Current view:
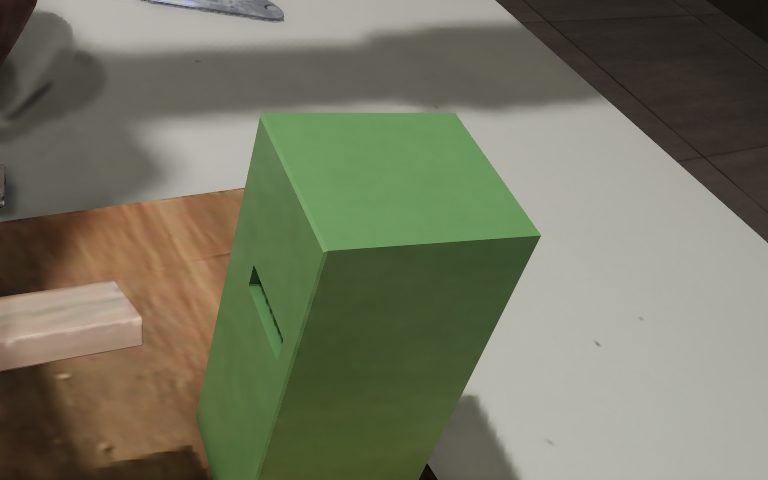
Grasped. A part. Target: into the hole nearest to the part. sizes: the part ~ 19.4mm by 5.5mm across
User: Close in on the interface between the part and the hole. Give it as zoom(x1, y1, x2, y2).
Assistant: zoom(0, 70, 410, 480)
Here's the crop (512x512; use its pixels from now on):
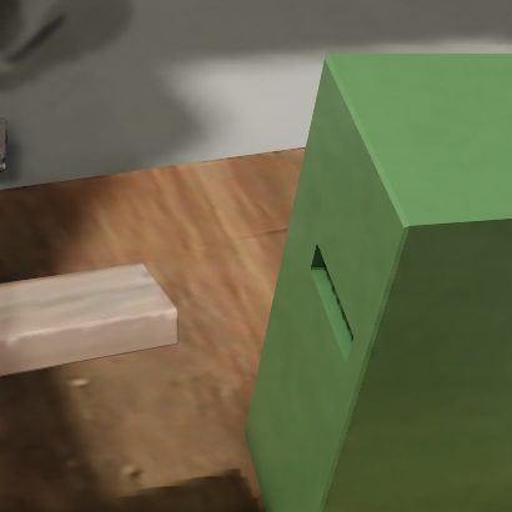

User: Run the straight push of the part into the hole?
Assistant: Not yet. Swing the part's tail end 4 deg up in the image, pivoting on its leading end. Twist it 25 deg clockwise, as seen from its tail end. Move the part 2.6 mm down in the image and 1.6 mm away from the camera. Then slide it straight in.
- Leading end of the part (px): [161, 301]
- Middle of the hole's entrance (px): [331, 302]
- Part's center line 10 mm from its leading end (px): [89, 313]
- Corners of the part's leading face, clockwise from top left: [143, 261], [178, 308], [180, 345], [145, 295]
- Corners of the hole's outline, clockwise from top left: [316, 242], [354, 337], [346, 364], [310, 270]
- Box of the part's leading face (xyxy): [143, 261, 180, 345]
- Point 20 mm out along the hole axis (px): [202, 315]
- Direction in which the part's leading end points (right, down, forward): [0.87, -0.13, 0.48]
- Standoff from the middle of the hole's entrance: 26.1 mm
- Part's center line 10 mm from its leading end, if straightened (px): [88, 308]
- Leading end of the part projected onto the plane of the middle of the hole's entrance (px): [333, 285]
